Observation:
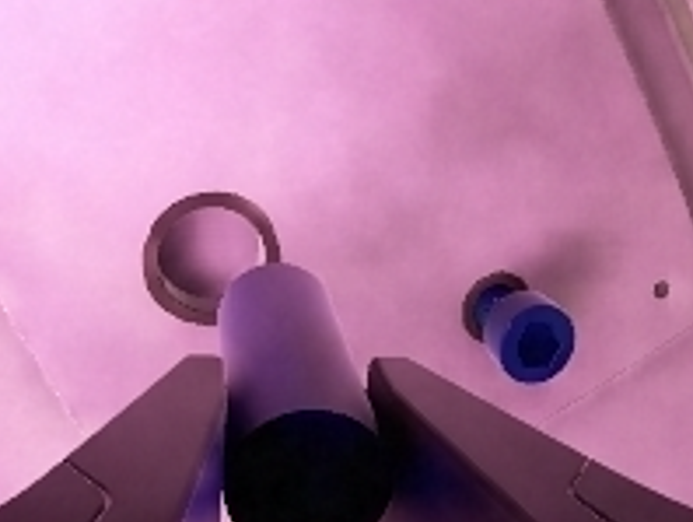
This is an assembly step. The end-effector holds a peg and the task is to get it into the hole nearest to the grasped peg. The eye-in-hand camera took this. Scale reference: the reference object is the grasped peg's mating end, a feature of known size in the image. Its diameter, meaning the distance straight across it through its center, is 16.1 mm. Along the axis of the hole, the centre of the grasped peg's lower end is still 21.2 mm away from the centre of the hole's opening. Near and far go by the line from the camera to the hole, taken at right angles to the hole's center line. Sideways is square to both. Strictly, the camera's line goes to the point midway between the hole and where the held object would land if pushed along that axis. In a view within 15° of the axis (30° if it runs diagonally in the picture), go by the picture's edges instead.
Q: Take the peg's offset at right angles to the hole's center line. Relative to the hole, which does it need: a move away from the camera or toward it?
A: toward

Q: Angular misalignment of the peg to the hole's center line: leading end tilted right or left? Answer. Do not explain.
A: right

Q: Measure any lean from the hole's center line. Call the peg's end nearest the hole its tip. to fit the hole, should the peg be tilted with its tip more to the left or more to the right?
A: left
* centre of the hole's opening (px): (211,260)
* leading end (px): (275,317)
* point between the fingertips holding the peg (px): (280,402)
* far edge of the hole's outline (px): (230,308)
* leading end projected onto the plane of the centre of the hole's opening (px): (256,275)
